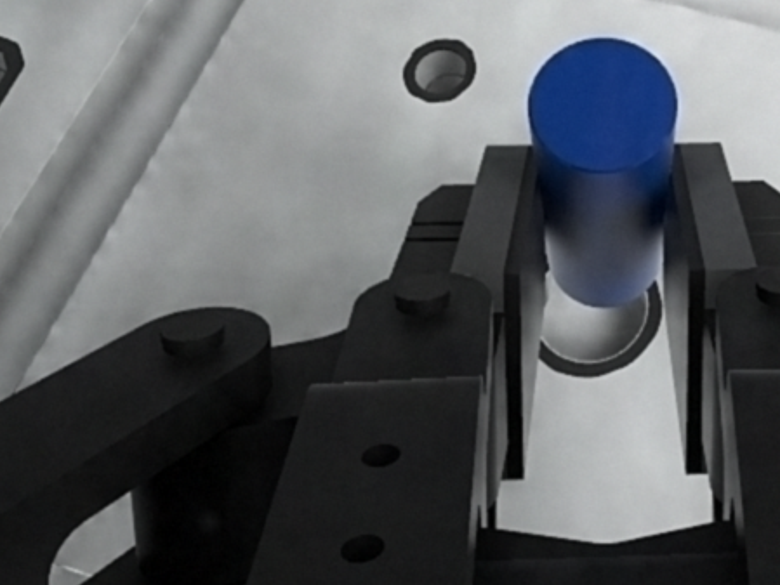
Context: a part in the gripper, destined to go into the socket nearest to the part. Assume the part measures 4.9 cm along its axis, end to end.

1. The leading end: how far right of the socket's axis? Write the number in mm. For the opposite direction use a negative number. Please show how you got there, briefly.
Leading end at (605, 252), socket at (590, 306)
Gap along the axis ≈ 19.9 mm
Pushed straight in, it lands at (613, 300)
Its miss has a component of 24.0 px right
Scale that way ≈ 6.62 px/mm
Offset = 24.0 / 6.62 = 3.6 mm
=> 3.6
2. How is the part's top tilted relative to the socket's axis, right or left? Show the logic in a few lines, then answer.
Leading end at (605, 252)
30 mm back along its center line: (603, 170)
If it were straight, that would be at (589, 158)
The difference has a component of 12.2 px right
At about 8.4 px/mm, that's 12.2 / 8.4 = 1.5 mm
Its top leans asin(1.5 / 30) = 3° that way, so its leading end points left
=> right
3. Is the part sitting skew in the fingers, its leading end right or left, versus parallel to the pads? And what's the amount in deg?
0°
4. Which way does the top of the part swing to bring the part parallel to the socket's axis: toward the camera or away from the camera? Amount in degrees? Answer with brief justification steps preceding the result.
Leading end at (605, 252)
30 mm back along its center line: (603, 170)
If it were straight, that would be at (589, 158)
The difference has a component of 14.0 px toward the camera
At about 7.6 px/mm, that's 14.0 / 7.6 = 1.8 mm
Its top leans asin(1.8 / 30) = 3° that way, so its leading end points away from the camera
=> away, 3°
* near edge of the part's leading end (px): (616, 307)
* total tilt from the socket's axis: 4°
